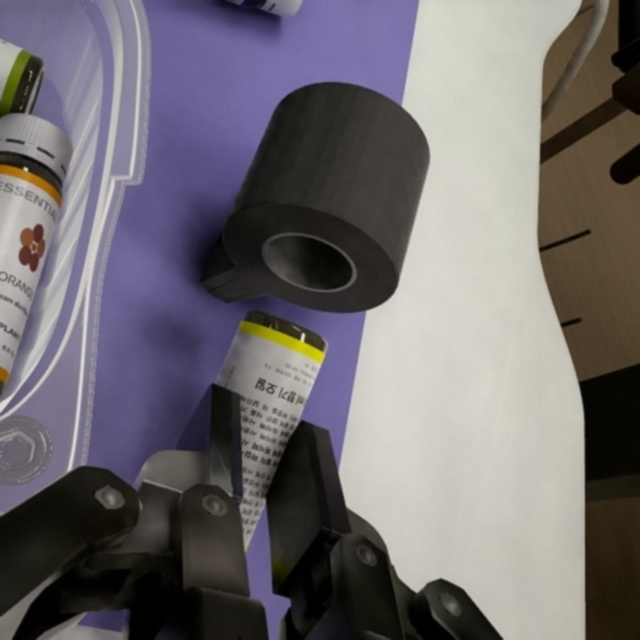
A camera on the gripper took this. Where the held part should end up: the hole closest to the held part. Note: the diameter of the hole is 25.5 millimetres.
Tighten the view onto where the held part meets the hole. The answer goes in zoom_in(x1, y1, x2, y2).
zoom_in(180, 150, 530, 500)
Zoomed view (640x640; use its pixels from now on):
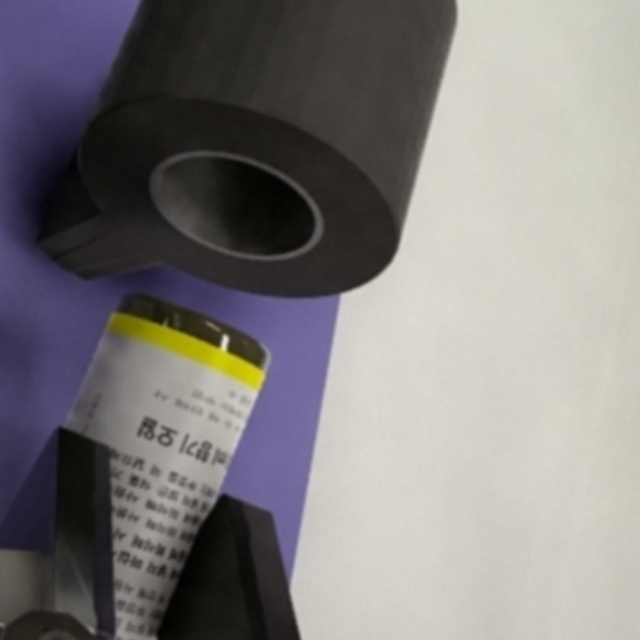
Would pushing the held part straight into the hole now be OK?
No. Tilt the held part's back end 3° to the right and 20° nearer to the camera, pivoting on its leading end. Then push it straight in.
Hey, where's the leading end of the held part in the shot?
(198, 321)
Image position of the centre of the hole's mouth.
(235, 208)
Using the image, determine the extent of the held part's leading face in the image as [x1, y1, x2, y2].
[122, 289, 272, 352]
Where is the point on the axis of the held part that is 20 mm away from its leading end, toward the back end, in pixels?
(146, 450)
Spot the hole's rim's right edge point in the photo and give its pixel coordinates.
(313, 235)
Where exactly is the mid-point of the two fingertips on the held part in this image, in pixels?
(131, 523)
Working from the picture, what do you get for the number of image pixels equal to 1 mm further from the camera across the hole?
3.5
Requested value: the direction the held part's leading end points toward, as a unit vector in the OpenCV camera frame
[0.37, -0.92, 0.14]
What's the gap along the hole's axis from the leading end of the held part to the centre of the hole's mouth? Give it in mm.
20.6 mm
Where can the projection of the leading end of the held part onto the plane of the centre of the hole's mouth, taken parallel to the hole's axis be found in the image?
(237, 208)
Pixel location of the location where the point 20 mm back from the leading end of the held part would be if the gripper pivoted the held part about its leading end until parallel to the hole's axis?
(155, 444)
